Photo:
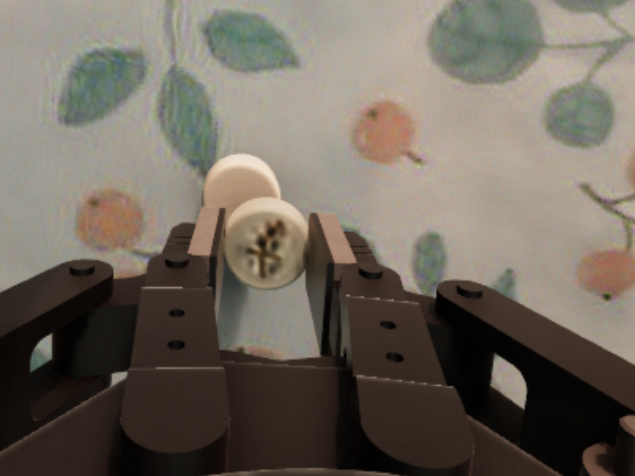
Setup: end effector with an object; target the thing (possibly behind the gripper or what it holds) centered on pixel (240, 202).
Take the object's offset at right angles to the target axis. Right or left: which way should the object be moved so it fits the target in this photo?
left

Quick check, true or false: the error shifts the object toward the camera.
False

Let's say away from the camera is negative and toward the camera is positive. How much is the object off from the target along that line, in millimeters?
-5.1 mm

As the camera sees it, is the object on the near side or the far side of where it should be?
the far side
